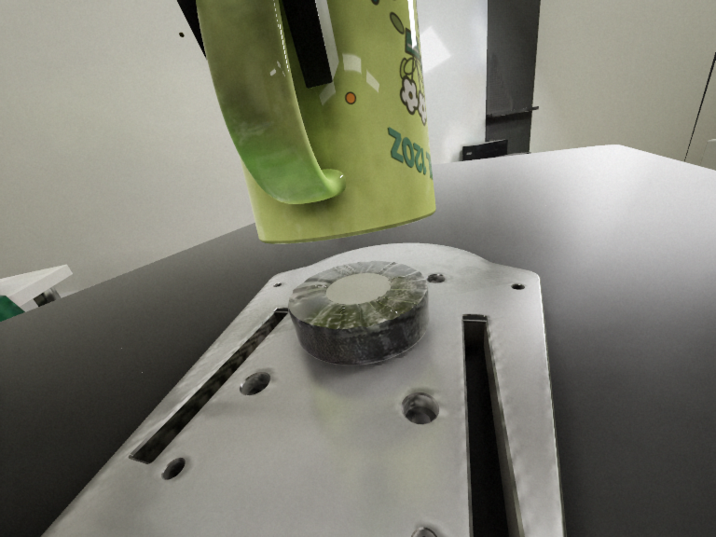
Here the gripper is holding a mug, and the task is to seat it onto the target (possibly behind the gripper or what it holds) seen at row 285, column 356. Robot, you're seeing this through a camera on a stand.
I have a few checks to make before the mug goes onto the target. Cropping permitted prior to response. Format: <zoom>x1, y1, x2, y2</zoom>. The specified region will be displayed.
<zoom>150, 80, 500, 430</zoom>
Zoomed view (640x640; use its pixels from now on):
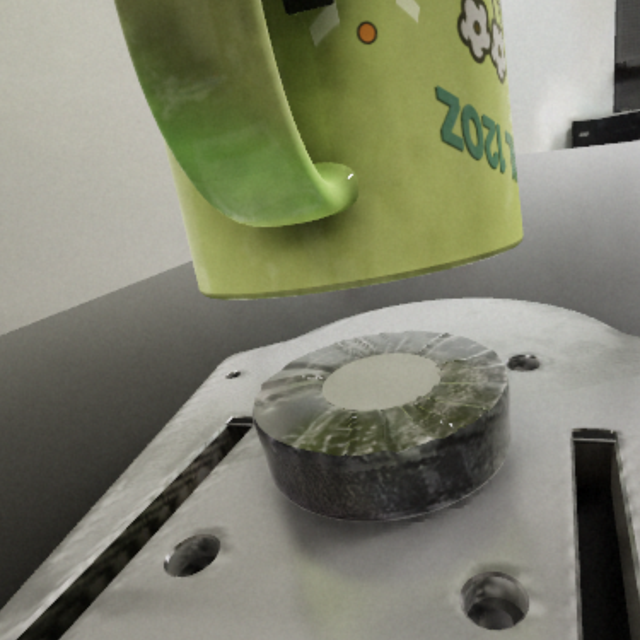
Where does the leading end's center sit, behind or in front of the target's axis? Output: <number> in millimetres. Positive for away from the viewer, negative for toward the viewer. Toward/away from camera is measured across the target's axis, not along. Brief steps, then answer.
Leading end at (361, 263), target at (378, 376)
Gap along the axis ≈ 31.0 mm
Pushed straight on, it lands at (379, 363)
Its miss has a component of 12.7 px away from the viewer
Scale that way ≈ 1.51 px/mm
Offset = 12.7 / 1.51 = 8.4 mm
Answer: 8.4
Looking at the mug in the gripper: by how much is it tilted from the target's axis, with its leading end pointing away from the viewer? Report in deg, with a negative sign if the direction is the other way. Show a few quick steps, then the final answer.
If it were straight, the mug would be seen about 76° from end-on
It's seen about 84° from end-on
Its tail end leans 84 - 76 = 8° away from the viewer, so its leading end points toward the viewer
Answer: -8
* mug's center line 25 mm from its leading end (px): (345, 168)
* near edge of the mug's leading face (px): (366, 287)
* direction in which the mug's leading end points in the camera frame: [0.16, 0.95, 0.27]
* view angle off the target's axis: 63 degrees
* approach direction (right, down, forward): [0.15, 0.91, 0.39]
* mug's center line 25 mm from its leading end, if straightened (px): (345, 168)
